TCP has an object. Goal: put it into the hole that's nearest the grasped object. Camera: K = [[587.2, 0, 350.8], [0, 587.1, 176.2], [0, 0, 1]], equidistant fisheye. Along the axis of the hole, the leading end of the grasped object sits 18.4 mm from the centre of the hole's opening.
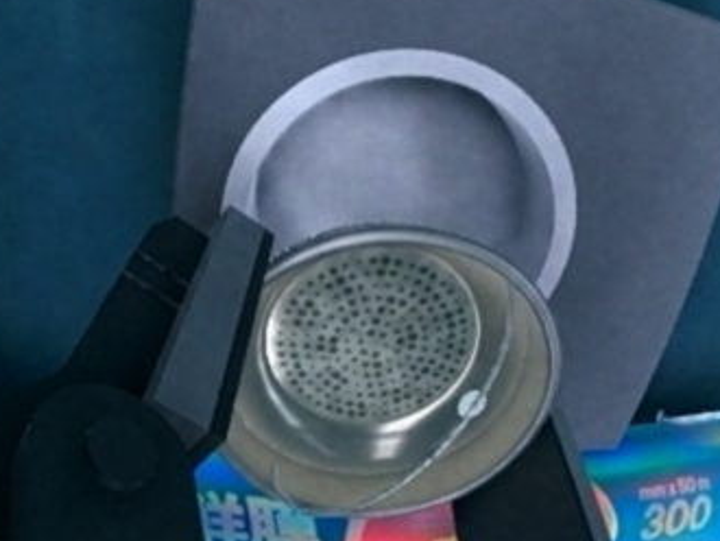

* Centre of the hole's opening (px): (405, 235)
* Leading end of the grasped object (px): (373, 341)
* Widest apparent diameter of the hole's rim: 312 px
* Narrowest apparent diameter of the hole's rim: 286 px
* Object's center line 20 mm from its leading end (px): (388, 424)
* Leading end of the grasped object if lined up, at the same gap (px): (421, 282)
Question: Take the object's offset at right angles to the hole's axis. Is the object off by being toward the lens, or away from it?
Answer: Away from the lens, 8.6 mm.
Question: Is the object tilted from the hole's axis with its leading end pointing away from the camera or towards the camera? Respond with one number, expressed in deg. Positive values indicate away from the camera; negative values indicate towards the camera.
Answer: 0
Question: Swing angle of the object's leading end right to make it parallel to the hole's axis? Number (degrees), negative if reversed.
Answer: 1
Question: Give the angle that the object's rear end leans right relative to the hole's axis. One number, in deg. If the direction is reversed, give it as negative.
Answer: 1
